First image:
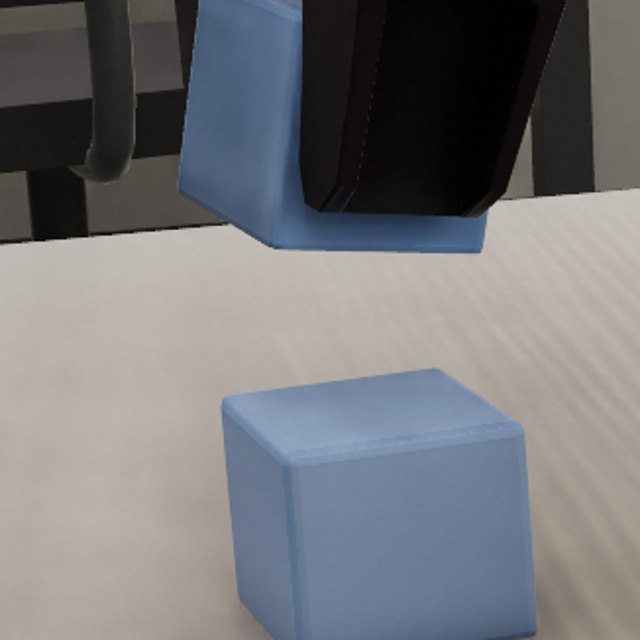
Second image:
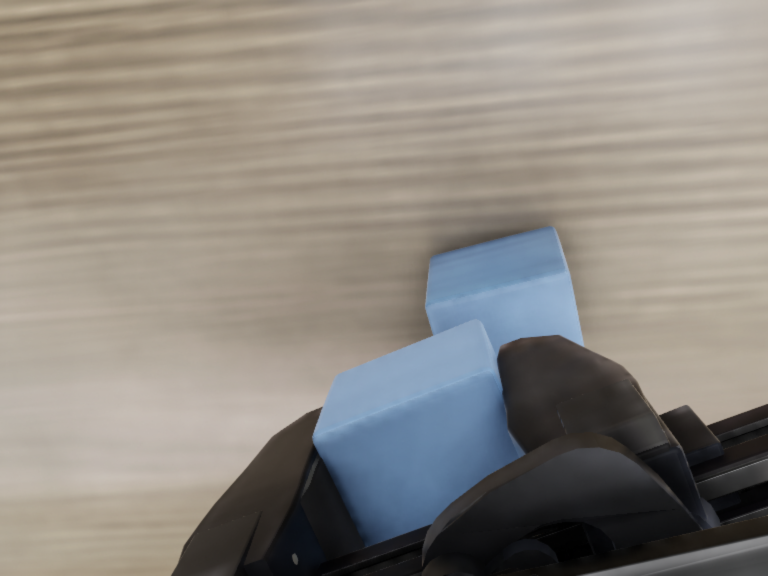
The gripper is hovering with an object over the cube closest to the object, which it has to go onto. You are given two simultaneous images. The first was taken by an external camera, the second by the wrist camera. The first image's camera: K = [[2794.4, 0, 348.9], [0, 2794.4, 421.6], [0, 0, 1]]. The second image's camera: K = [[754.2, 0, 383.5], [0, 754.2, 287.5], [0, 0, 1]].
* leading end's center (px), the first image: (327, 222)
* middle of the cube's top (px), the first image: (367, 406)
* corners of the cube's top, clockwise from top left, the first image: (217, 393), (443, 363), (526, 420), (282, 455)
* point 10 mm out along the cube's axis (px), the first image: (362, 324)
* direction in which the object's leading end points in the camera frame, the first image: [-0.13, 0.95, 0.27]
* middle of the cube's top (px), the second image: (510, 350)
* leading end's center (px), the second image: (435, 413)
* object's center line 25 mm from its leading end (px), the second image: (434, 477)
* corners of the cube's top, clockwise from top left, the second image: (422, 303), (569, 270), (595, 395), (457, 422)
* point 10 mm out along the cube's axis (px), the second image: (514, 375)
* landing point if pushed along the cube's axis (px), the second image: (436, 362)
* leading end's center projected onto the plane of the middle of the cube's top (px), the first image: (336, 376)
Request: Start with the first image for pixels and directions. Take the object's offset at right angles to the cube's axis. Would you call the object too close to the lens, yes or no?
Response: No
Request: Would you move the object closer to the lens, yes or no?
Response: Yes
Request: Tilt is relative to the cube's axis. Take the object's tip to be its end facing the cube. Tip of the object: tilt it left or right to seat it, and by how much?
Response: Right by 11°
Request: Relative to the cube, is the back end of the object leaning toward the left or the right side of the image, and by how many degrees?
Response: Toward the right side, 11 degrees
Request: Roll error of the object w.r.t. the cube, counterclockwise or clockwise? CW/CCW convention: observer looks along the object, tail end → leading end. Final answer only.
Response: counterclockwise
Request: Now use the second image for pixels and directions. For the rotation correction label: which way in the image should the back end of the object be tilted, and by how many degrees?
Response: Left, 2°
